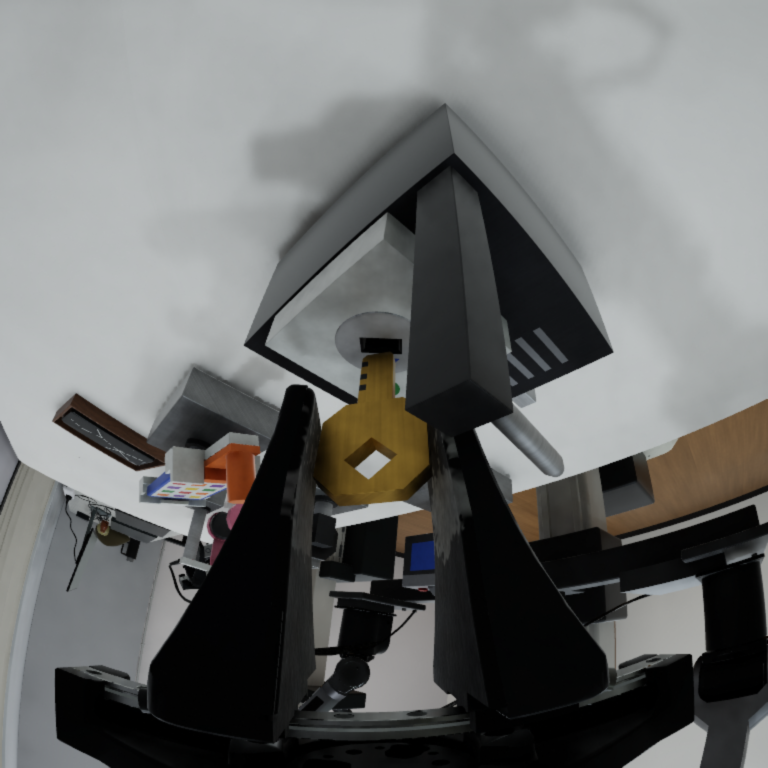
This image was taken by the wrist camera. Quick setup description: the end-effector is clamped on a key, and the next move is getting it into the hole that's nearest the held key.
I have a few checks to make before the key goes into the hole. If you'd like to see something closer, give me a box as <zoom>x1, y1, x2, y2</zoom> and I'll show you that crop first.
<zoom>320, 280, 510, 470</zoom>
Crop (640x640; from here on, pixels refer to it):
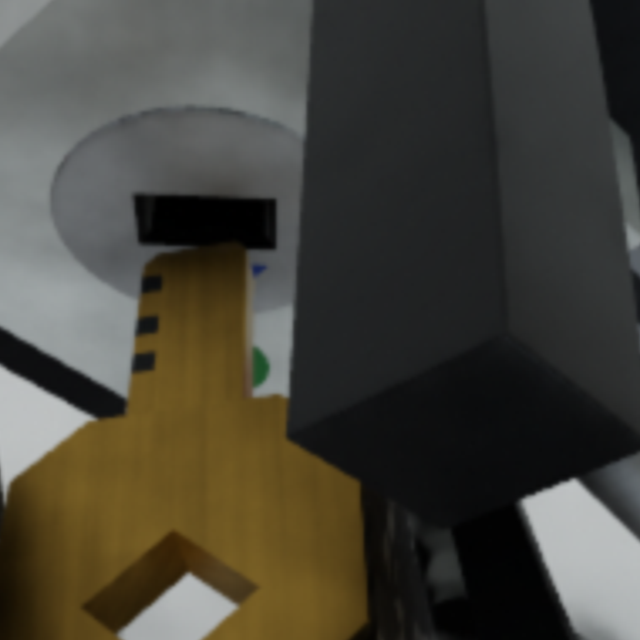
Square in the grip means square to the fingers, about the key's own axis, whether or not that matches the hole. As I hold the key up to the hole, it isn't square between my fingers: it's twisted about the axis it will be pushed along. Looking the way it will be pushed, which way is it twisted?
Counterclockwise
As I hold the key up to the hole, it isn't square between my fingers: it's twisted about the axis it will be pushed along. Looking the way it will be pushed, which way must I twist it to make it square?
Clockwise
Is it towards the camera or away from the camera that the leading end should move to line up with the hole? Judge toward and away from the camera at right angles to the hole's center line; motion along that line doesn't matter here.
towards
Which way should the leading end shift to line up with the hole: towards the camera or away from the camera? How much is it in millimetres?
2.8 mm towards
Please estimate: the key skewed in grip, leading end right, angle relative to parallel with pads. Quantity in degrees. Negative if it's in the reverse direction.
4
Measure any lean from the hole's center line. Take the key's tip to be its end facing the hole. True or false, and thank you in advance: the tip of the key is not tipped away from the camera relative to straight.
False
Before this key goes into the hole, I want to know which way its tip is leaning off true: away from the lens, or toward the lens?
Away from the lens
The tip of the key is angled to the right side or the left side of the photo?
It is angled to the left side.
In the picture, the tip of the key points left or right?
left
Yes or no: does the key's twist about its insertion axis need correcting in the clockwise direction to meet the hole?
Yes
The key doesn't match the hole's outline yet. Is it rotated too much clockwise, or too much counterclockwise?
It's rotated too much counterclockwise.
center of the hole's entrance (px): x=205, y=222
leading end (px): x=199, y=254
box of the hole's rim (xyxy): [140, 198, 269, 245]
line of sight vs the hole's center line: 49°
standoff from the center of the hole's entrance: 1.8 mm
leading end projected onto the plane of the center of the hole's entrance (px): x=201, y=240
